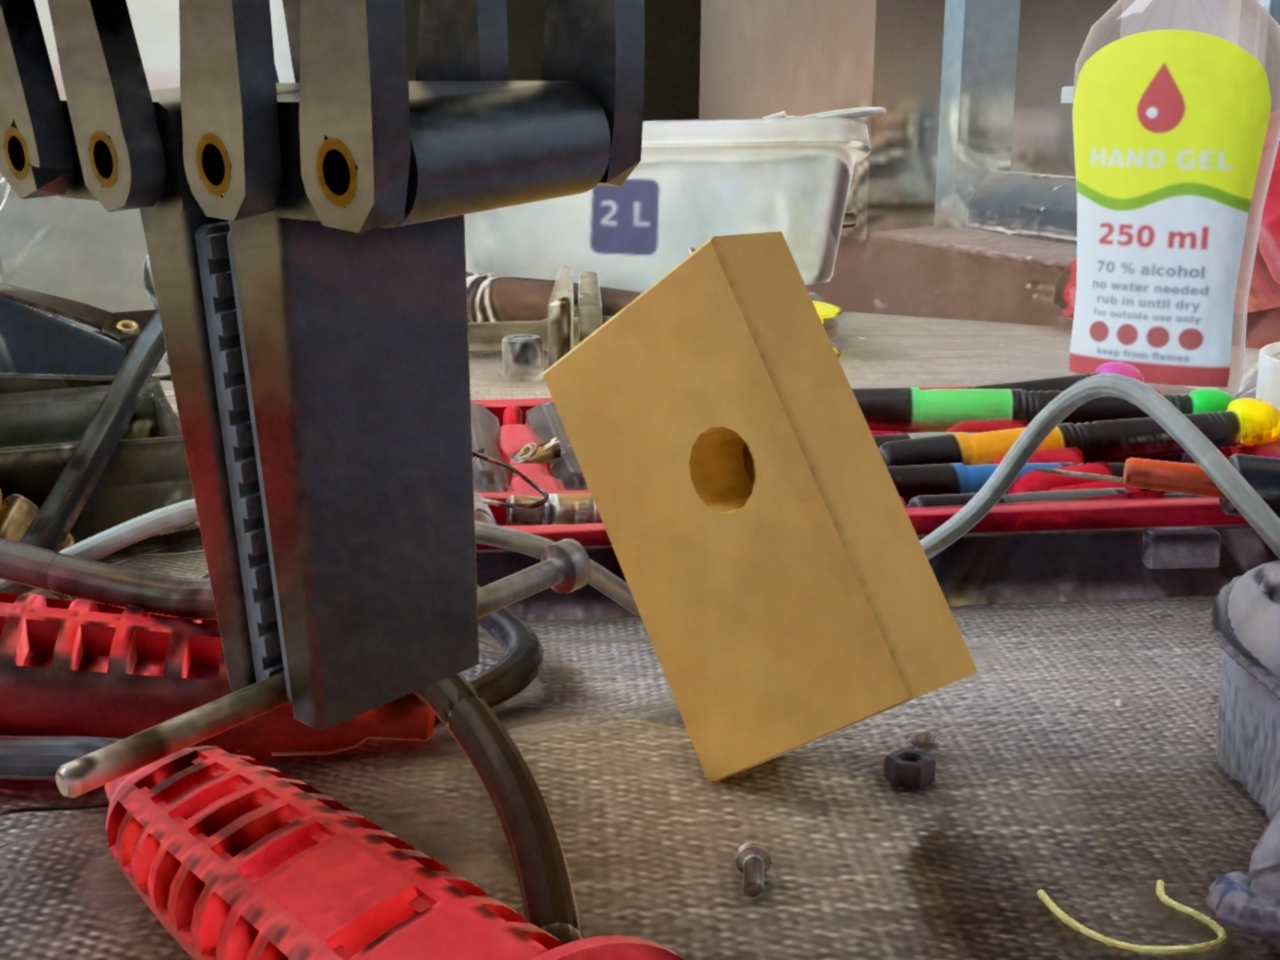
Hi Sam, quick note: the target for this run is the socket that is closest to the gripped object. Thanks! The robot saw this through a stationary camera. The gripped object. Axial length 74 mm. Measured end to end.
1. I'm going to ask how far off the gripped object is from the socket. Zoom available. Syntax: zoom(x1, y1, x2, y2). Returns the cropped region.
zoom(490, 270, 910, 690)
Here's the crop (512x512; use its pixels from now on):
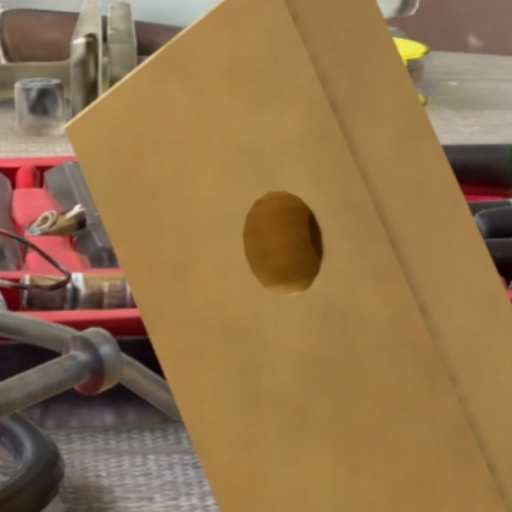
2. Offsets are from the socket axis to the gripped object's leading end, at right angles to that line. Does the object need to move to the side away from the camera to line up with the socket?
No
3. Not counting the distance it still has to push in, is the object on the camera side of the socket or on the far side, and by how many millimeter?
On the far side, 3.3 mm.
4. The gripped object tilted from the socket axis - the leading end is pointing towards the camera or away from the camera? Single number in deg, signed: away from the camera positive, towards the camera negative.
-1
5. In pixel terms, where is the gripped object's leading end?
(107, 354)
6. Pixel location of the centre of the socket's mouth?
(282, 242)
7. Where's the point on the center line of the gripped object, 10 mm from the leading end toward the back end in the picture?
(38, 383)
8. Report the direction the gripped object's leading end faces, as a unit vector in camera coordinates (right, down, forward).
[0.70, -0.28, 0.66]
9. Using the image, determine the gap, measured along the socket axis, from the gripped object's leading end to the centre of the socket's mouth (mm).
27.1
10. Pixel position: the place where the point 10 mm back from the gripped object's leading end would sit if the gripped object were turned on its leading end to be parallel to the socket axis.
(36, 371)
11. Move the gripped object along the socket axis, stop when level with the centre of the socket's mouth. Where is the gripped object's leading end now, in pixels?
(277, 311)
